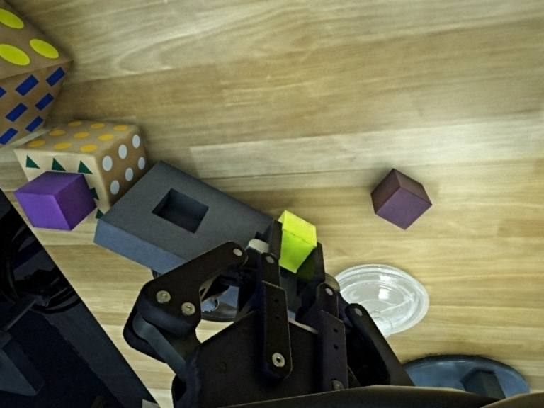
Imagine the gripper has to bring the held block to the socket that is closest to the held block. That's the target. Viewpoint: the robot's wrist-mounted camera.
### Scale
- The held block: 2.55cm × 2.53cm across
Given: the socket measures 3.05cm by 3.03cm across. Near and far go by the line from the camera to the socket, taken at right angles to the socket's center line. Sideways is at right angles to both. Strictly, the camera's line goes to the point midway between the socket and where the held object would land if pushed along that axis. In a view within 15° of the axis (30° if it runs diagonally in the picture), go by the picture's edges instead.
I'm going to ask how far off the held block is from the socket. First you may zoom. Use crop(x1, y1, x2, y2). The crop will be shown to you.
crop(230, 210, 330, 310)
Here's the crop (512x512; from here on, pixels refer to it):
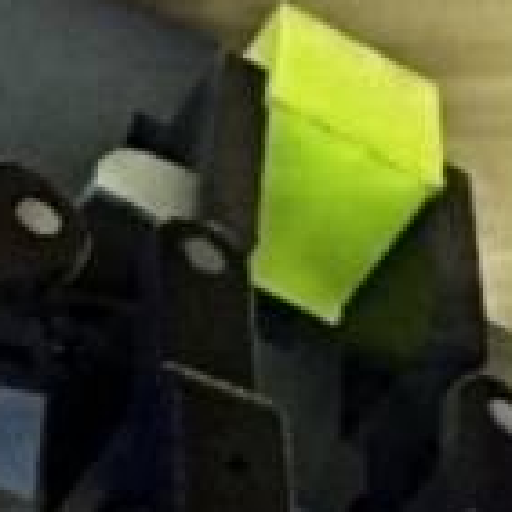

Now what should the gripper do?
Swing the held block's tail end 8.5 degrees toward the camera, pivoting on its leading end. Move the held block 5 mm left. Then slide it straight in.

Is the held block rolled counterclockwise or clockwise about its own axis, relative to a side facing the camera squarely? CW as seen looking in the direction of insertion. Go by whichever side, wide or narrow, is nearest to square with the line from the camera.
counterclockwise
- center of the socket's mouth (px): (209, 225)
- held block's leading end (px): (258, 227)
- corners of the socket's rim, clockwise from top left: (135, 109), (314, 199), (290, 352), (89, 255)
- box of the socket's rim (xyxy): [89, 109, 314, 352]
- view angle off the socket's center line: 48.3 degrees
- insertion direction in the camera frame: [-0.46, 0.69, 0.56]
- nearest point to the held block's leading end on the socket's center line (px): (227, 203)
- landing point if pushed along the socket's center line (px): (240, 250)
